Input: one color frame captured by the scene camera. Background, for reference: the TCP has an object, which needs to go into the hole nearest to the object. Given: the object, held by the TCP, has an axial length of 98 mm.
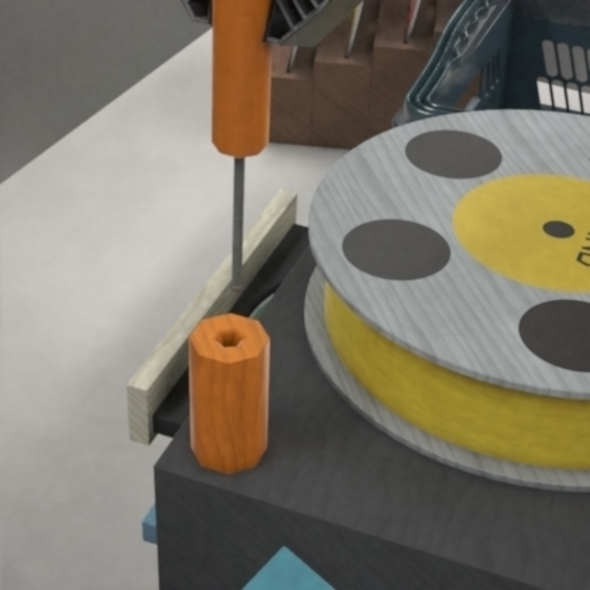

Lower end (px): (236, 291)
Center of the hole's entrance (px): (229, 337)
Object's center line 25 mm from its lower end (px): (238, 218)
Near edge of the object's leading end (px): (236, 295)
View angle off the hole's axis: 52°
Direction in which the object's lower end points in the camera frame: [-0.05, 0.81, 0.59]
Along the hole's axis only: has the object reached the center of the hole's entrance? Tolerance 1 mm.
No
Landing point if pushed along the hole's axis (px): (236, 331)
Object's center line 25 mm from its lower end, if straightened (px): (237, 218)
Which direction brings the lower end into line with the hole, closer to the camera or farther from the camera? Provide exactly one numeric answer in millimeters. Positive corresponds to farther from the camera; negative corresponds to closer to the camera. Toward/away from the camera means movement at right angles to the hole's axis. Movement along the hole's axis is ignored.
-2.9
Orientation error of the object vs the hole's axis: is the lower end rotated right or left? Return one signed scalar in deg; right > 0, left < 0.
-1
